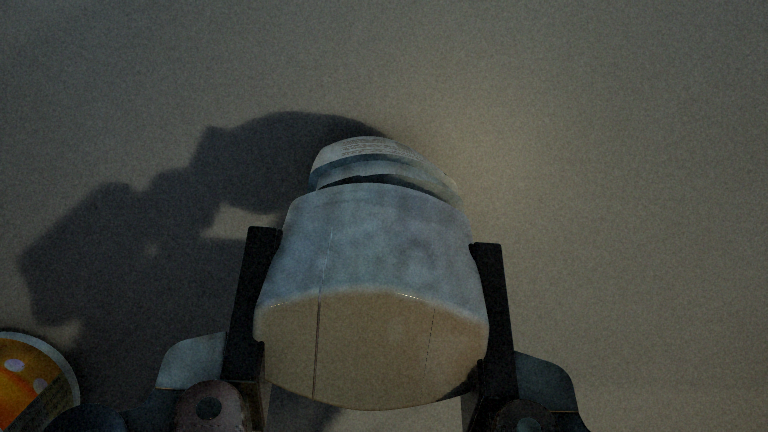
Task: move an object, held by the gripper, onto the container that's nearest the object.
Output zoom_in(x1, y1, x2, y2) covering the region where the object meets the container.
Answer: zoom_in(260, 130, 550, 420)
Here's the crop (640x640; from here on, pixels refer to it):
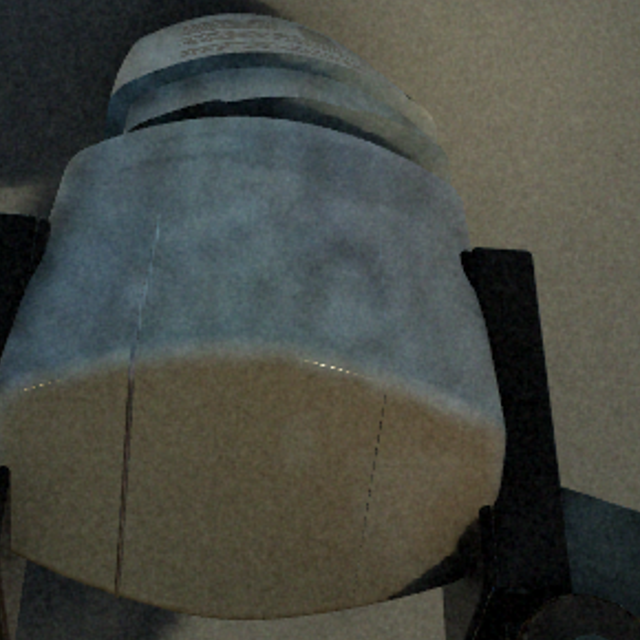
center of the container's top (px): [283, 204]
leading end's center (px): [259, 239]
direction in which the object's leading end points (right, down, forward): [0.01, -0.45, 0.89]
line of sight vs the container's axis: 12°
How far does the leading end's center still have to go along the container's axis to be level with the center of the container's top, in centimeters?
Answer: Unclear when looking along the axis: roughly 0 to 1.4 cm. A side view would help.
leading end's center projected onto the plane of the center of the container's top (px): [256, 226]
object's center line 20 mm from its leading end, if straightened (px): [270, 283]
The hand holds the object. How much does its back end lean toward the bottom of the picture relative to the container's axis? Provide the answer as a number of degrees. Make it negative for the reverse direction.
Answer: 16
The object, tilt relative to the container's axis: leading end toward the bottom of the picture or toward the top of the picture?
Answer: up
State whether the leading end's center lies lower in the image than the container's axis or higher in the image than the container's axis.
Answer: lower
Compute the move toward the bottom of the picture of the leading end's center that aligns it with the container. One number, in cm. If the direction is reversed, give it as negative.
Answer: -0.3
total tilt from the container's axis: 17°
